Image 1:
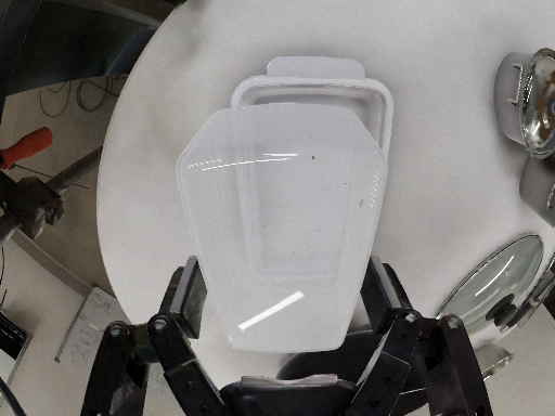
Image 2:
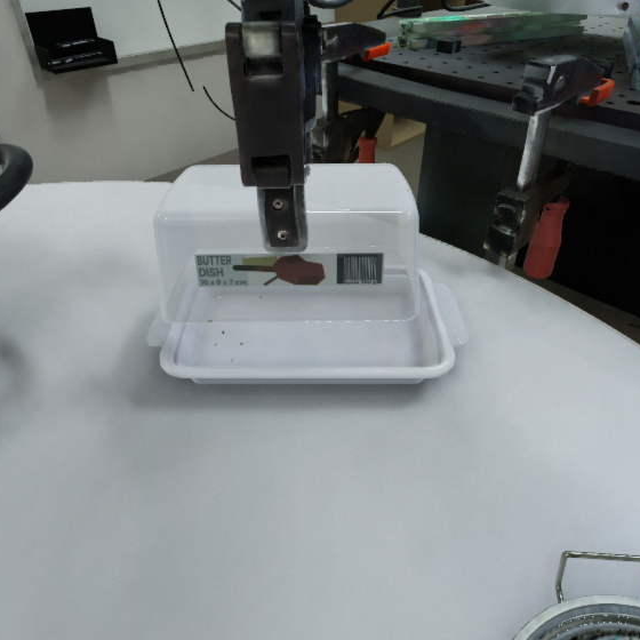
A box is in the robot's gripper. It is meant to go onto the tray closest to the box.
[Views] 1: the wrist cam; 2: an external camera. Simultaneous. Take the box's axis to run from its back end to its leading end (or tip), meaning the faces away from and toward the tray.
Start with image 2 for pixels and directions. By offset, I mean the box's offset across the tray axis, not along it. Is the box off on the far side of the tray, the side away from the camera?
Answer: Yes
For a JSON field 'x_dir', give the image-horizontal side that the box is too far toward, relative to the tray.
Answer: left
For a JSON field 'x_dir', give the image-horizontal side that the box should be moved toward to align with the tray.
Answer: right
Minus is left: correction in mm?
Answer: 9.0 mm
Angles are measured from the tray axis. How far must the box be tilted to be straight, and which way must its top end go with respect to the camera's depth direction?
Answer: 4 degrees, top end toward the camera
